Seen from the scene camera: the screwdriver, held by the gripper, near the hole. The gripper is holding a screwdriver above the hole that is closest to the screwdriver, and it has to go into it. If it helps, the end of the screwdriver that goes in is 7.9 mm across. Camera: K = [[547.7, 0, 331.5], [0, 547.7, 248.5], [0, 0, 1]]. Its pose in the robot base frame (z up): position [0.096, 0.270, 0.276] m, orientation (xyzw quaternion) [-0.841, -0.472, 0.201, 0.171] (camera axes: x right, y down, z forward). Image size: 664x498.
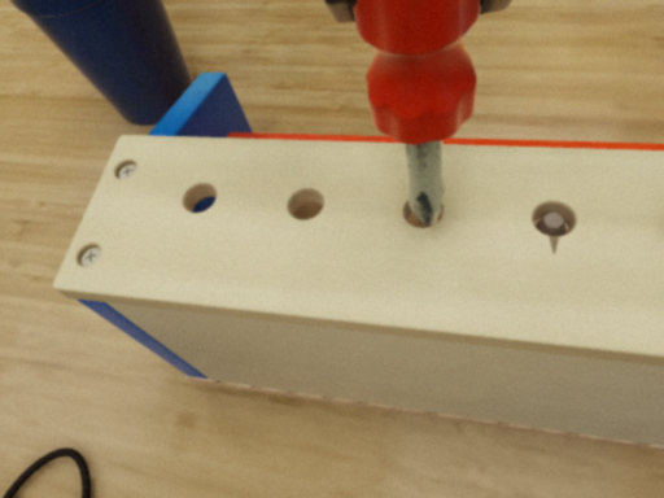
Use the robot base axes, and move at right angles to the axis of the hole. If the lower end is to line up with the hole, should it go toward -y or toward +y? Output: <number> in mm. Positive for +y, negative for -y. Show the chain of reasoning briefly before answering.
Move to the right ≈ -1.4 mm, along [0.51, 0.86, 0.00]
Move away from the viewer ≈ 4.5 mm, along [-0.86, 0.51, 0.00]
y: -1.4 × 0.86 + 4.5 × 0.51 = 1.1 mm
Answer: 1.1

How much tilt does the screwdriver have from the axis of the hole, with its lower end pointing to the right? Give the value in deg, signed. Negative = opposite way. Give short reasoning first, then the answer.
Lower end at (428, 220)
50 mm back along its center line: (421, 110)
If it were straight, that would be at (422, 112)
The difference has a component of 0.7 px to the left
At about 4.19 px/mm, that's 0.7 / 4.19 = 0.2 mm
Its tail end leans asin(0.2 / 50) = 0° that way
Answer: 0

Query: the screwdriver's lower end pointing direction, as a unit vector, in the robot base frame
[0.01, 0.00, -1.00]

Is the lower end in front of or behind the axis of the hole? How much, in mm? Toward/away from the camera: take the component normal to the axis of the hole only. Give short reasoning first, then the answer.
Lower end at (428, 220), hole at (423, 210)
Gap along the axis ≈ 1.1 mm
Pushed straight in, it lands at (428, 222)
Its miss has a component of 11.7 px toward the viewer
Scale that way ≈ 2.62 px/mm
Offset = 11.7 / 2.62 = 4.5 mm
Answer: in front, 4.5 mm

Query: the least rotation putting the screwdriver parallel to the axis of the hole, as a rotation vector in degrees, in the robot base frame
[0, 1, 0]

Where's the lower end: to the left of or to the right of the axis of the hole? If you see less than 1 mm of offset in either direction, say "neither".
right

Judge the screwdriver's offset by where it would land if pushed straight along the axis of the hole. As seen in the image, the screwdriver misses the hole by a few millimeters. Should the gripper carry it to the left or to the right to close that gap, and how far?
To the left, 1.4 mm

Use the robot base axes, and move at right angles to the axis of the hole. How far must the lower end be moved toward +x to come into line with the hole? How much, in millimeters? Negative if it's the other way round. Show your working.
Move to the right ≈ -1.4 mm, along [0.51, 0.86, 0.00]
Move away from the viewer ≈ 4.5 mm, along [-0.86, 0.51, 0.00]
x: -1.4 × 0.51 + 4.5 × -0.86 = -4.6 mm
Answer: -4.6

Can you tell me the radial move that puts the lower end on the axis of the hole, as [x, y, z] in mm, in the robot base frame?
[-4.6, 1.1, 0.0]

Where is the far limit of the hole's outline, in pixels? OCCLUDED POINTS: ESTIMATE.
(422, 195)

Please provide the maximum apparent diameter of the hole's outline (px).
38 px

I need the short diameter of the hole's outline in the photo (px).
31 px

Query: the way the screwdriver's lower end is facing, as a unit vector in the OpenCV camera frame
[0.18, 0.49, 0.85]

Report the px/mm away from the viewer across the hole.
2.6

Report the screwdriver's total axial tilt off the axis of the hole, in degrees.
1 degree
